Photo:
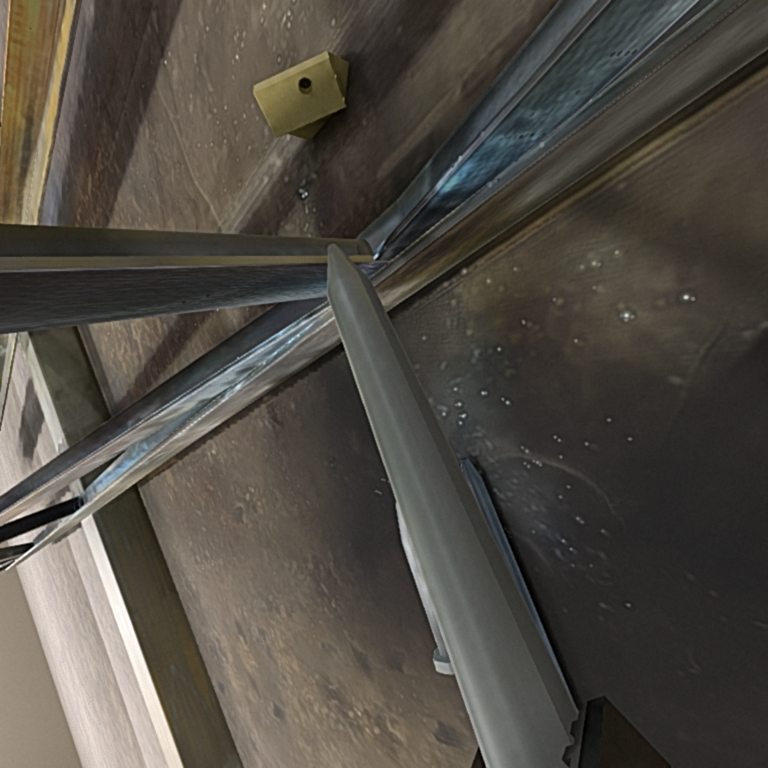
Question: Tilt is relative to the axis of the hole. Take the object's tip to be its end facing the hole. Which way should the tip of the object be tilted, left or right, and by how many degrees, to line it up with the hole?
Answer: Right, 7 degrees
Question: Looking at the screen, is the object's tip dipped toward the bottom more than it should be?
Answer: Yes
